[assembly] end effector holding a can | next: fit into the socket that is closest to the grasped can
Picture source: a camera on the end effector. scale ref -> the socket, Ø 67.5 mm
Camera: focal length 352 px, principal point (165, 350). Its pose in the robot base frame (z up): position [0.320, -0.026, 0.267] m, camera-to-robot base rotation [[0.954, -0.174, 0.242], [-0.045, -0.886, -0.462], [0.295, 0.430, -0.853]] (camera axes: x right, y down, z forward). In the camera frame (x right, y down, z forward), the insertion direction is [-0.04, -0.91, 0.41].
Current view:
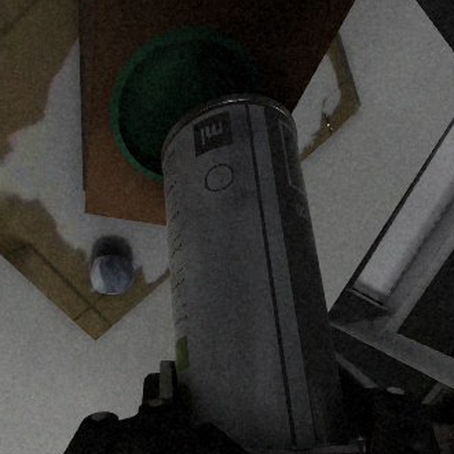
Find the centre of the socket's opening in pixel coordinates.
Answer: (186, 120)

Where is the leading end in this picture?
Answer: (226, 156)

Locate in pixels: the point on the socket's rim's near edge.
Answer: (171, 41)

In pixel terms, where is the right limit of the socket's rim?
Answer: (255, 102)

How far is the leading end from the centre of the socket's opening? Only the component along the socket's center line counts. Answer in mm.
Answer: 16.7 mm

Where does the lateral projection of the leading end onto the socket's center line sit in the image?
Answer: (188, 143)

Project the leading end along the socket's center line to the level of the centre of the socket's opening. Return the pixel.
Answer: (223, 134)

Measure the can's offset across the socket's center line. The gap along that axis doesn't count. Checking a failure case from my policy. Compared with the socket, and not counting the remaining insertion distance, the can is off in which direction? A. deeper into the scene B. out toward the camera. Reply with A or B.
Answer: A

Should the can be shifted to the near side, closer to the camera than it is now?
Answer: Yes

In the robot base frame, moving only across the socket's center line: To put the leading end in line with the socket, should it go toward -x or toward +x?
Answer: -x

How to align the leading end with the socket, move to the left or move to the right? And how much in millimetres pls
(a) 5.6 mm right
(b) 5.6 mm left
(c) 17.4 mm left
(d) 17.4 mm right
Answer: c

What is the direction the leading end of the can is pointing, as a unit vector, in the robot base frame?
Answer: [0.17, 0.75, -0.64]

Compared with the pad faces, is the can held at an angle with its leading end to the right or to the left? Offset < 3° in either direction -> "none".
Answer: none

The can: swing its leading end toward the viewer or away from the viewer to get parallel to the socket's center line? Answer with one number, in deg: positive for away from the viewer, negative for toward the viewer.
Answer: 10

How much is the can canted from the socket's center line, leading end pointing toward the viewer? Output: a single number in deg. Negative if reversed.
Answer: 10

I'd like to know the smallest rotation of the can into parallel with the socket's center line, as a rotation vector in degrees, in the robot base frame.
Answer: [-10, 0, -3]

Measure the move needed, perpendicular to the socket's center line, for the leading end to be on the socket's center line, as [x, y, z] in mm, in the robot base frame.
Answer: [-20.1, 6.3, -0.6]
